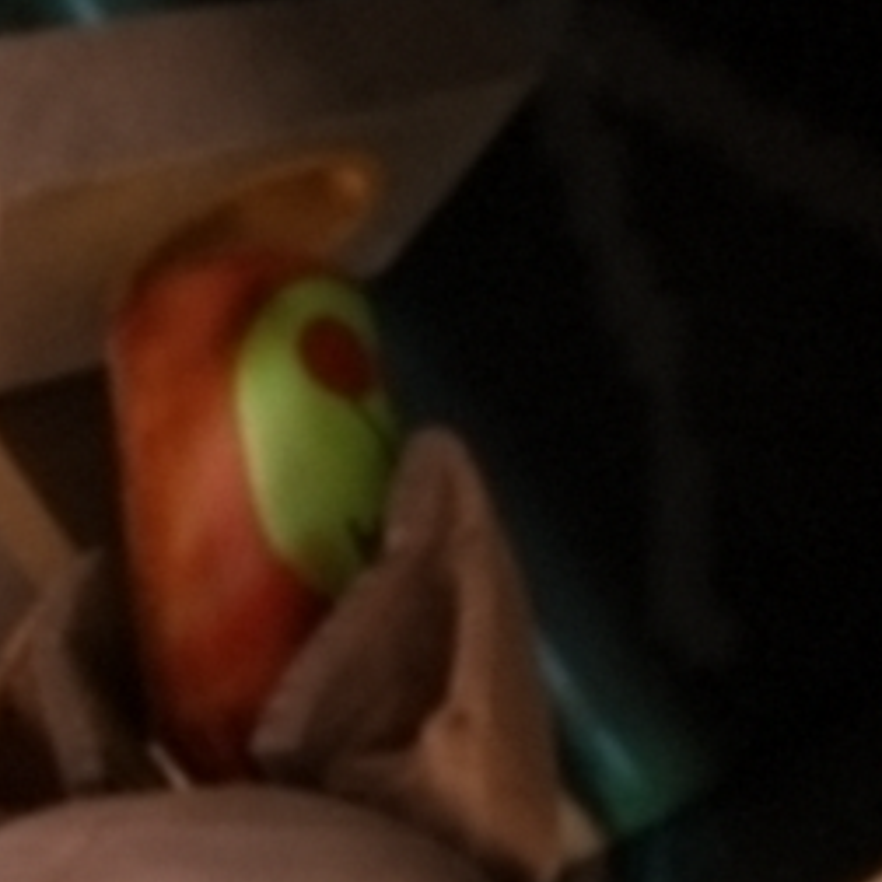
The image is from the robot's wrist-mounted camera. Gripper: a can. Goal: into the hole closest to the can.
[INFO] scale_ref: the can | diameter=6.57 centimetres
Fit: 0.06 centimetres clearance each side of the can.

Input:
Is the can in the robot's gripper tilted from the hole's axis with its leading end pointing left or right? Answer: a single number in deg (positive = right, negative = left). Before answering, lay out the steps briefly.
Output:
Leading end at (232, 298)
50 mm back along its center line: (266, 477)
If it were straight, that would be at (319, 470)
The difference has a component of 47.6 px left
At about 4.27 px/mm, that's 47.6 / 4.27 = 11.1 mm
Its rear end leans asin(11.1 / 50) = 13° that way, so its leading end points right
Answer: +13

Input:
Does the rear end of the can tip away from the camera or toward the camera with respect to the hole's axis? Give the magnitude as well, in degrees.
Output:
toward, 14°

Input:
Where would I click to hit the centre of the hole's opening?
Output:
(250, 247)

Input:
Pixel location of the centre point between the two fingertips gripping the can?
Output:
(272, 513)

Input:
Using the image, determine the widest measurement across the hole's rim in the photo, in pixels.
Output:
261 px

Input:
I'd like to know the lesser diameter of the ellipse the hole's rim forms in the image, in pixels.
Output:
92 px

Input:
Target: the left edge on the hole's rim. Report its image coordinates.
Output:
(133, 305)

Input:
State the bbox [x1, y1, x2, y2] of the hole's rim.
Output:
[128, 167, 364, 313]

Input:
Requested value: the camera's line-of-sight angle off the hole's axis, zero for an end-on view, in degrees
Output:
69°

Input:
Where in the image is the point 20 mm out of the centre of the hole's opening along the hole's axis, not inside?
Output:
(284, 313)

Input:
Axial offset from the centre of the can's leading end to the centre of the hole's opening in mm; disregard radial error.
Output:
8.5 mm

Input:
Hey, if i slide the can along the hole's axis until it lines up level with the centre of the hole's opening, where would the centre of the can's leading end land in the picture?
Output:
(218, 270)
